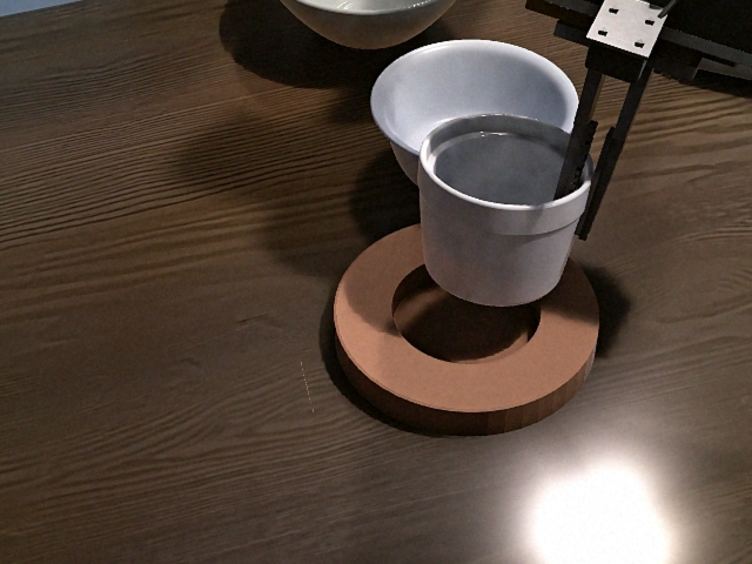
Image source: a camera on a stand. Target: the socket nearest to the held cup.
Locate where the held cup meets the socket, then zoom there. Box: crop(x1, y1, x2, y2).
crop(320, 90, 670, 440)
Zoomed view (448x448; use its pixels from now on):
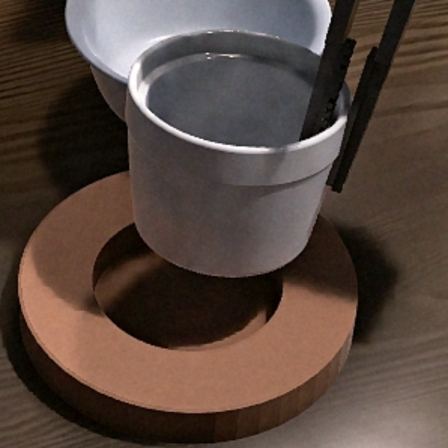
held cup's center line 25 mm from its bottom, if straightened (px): (224, 179)
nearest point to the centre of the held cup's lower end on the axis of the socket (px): (189, 247)
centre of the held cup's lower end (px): (221, 224)
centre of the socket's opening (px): (187, 278)
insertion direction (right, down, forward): [0.01, 0.70, 0.71]
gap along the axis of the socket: 17.9 mm
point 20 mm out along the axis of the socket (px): (189, 244)
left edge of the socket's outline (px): (92, 272)
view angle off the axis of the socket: 43.4 deg
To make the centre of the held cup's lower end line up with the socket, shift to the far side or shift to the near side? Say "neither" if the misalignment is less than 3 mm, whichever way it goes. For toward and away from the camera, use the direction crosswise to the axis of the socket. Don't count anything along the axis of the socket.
near side
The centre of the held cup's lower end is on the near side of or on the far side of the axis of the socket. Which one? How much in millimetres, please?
14.1 mm to the far side
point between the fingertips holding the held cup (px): (318, 176)
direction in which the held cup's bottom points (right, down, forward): [-0.05, 0.79, 0.62]
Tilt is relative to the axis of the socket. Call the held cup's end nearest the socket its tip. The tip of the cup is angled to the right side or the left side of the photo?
It is angled to the left side.
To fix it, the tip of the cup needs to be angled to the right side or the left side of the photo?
It needs to be angled to the right side.
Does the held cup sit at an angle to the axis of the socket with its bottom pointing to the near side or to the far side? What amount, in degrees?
7.8 deg to the near side
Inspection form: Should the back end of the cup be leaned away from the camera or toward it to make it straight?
The back end should be leaned 7.8° toward the camera.
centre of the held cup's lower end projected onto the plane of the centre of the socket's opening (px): (218, 255)
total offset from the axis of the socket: 18.6 mm
